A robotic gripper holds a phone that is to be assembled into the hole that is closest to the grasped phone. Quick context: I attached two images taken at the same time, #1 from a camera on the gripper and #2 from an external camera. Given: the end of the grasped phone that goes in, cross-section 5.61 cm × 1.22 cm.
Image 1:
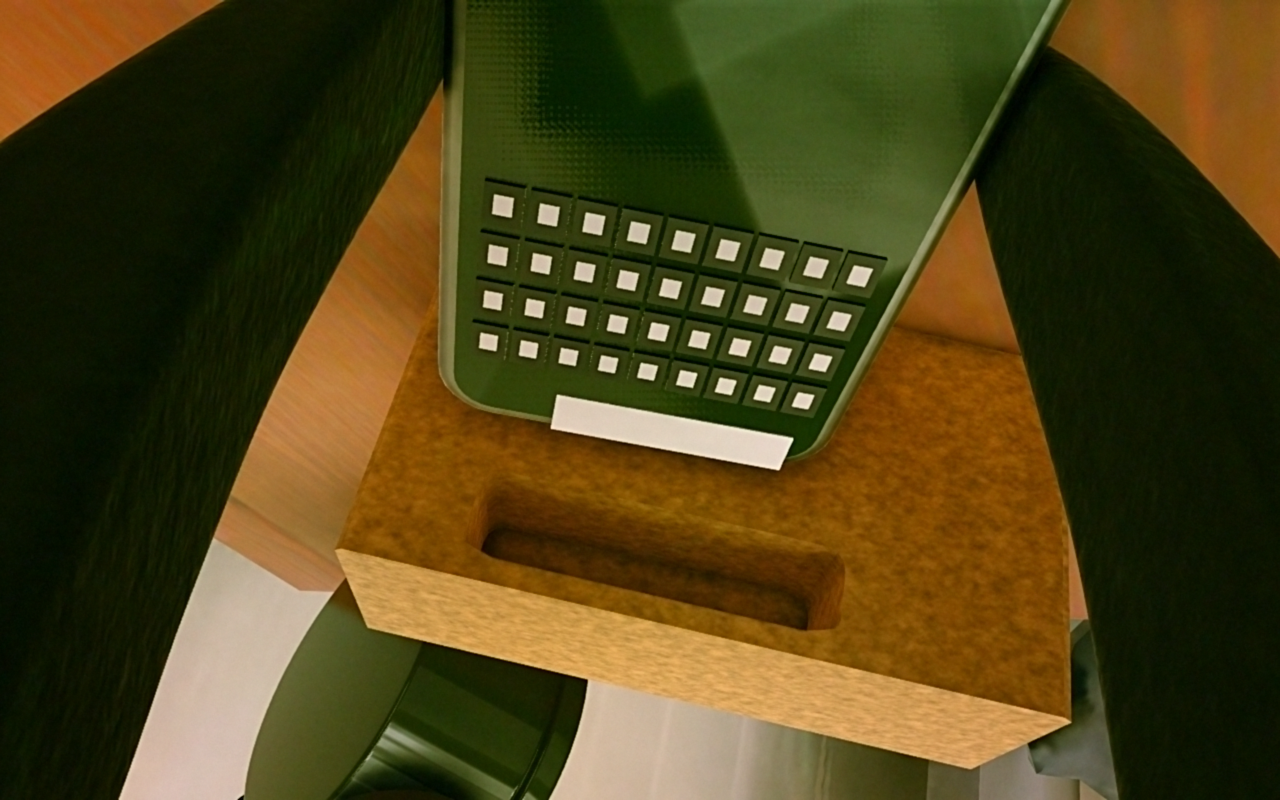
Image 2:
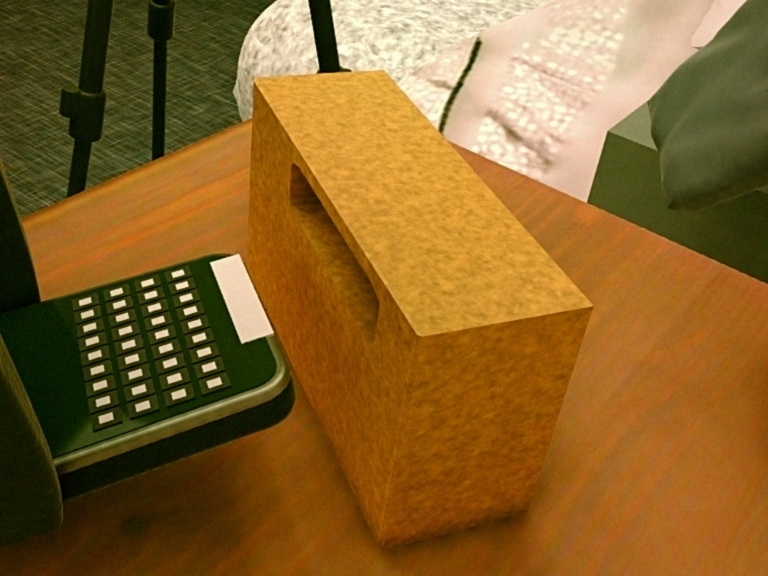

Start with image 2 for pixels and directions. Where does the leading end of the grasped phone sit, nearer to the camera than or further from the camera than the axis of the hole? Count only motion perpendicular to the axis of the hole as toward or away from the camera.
Further
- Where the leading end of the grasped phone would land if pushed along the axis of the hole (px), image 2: (336, 310)
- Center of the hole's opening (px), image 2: (329, 246)
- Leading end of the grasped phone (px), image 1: (634, 418)

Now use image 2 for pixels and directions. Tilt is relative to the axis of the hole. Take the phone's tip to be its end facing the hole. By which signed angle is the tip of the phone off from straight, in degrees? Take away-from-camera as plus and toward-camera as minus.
-9°
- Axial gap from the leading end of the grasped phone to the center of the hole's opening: 16.0 mm
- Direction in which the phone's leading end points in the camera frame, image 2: [0.92, -0.32, 0.21]
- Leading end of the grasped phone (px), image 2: (269, 321)

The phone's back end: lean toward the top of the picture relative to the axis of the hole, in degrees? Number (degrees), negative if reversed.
-10
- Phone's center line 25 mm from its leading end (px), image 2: (160, 358)
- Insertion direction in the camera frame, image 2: [0.92, -0.14, 0.37]
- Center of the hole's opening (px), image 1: (657, 550)
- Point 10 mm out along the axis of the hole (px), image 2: (287, 251)

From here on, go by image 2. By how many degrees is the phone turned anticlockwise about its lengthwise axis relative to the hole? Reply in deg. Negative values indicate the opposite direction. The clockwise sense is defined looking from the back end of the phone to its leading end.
+5

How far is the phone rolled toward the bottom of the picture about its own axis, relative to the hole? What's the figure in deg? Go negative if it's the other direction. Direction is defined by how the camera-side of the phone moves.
-5
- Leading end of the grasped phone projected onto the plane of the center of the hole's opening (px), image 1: (624, 466)
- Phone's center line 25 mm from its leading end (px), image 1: (665, 288)

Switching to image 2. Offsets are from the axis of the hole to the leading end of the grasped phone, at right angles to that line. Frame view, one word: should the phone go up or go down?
up

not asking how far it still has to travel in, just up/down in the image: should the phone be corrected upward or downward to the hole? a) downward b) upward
b
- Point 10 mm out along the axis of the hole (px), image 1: (665, 525)
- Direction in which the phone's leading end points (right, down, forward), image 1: [-0.16, 0.67, 0.72]
